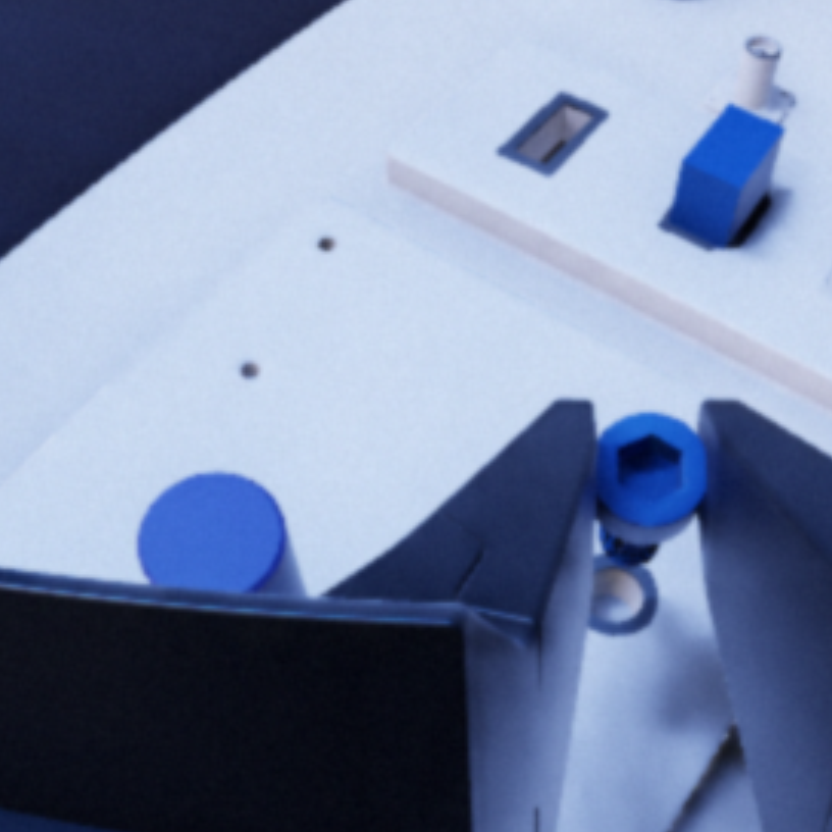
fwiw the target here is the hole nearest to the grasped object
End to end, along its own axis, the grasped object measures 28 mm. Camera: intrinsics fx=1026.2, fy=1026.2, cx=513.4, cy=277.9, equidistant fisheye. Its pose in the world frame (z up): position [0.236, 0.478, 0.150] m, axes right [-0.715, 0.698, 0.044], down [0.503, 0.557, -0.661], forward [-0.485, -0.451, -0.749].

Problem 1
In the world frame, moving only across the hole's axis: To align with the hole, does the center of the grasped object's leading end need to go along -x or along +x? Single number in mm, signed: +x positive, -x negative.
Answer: 0
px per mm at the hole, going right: 7.0
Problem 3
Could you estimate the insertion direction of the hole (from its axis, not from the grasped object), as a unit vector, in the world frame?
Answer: [0.00, 0.00, -1.00]
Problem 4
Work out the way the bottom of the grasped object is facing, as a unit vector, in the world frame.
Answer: [-0.21, -0.10, -0.97]
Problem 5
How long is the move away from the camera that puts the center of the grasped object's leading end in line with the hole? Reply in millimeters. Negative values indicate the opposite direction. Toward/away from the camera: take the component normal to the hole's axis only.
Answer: 0
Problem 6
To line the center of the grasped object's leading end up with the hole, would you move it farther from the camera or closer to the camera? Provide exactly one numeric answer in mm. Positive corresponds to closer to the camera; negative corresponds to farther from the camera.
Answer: 0
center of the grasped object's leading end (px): [630, 536]
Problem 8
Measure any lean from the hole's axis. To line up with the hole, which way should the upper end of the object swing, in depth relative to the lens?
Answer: Away from the lens
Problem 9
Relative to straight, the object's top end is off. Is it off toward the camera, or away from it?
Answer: toward
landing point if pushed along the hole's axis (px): [612, 593]
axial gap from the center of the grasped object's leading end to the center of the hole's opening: 18 mm
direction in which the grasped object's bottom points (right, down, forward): [0.03, 0.48, 0.88]
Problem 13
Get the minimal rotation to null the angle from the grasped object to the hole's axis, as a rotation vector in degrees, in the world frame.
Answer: [6, -12, 0]
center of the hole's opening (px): [613, 594]
